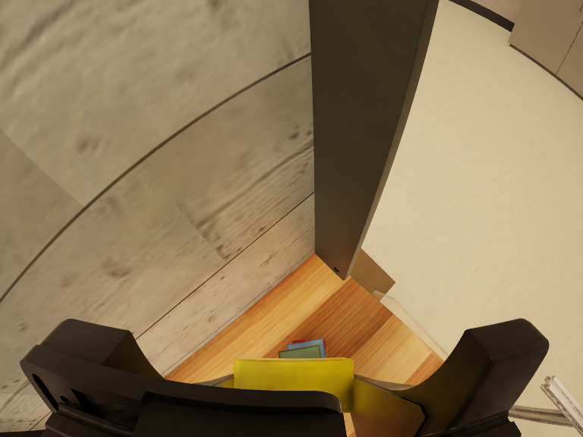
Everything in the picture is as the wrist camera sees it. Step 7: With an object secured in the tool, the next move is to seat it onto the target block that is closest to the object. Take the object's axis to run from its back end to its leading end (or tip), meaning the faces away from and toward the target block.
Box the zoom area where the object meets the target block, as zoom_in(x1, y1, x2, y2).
zoom_in(230, 287, 380, 437)
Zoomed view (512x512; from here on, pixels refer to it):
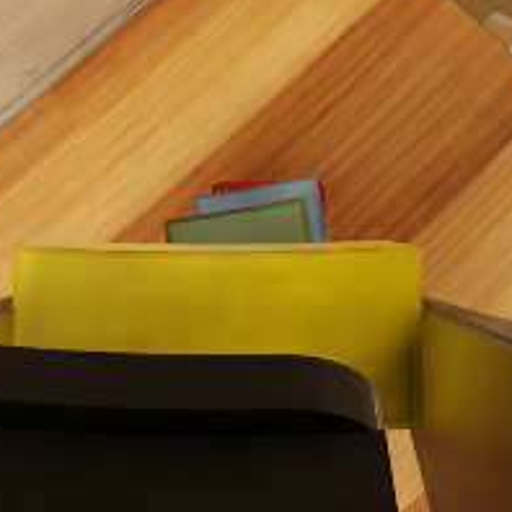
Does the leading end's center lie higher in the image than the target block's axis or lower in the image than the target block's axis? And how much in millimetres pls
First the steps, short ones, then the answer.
Leading end at [215, 323], target block at [245, 277]
Gap along the axis ≈ 27.7 mm
Pushed straight on, it lands at [224, 310]
Its miss has a component of 32.3 px toward the bottom of the picture
Scale that way ≈ 4.78 px/mm
Offset = 32.3 / 4.78 = 6.8 mm
So: 6.8 mm lower
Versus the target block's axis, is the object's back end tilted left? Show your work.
Leading end at [215, 323]
20 mm back along its center line: [216, 339]
If it were straight, that would be at [205, 336]
The difference has a component of 10.8 px right
At about 6.6 px/mm, that's 10.8 / 6.6 = 1.6 mm
Its back end leans asin(1.6 / 20) = 5° that way, so its leading end points left
So: no
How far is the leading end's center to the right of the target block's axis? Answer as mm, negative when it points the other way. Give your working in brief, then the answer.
Leading end at [215, 323], target block at [245, 277]
Gap along the axis ≈ 27.7 mm
Pushed straight on, it lands at [224, 310]
Its miss has a component of 20.7 px left
Scale that way ≈ 5.03 px/mm
Offset = 20.7 / 5.03 = 4.1 mm
So: -4.1
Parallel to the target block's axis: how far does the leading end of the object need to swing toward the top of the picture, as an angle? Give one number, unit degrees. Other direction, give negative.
-1
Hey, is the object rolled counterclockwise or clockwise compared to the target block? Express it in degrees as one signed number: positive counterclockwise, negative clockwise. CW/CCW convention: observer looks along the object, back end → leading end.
-10
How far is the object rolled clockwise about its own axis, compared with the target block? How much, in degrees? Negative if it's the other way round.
10
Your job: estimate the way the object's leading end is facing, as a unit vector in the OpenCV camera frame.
[-0.01, 0.43, 0.90]
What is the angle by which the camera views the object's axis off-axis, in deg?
7
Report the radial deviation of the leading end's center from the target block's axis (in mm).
7.9
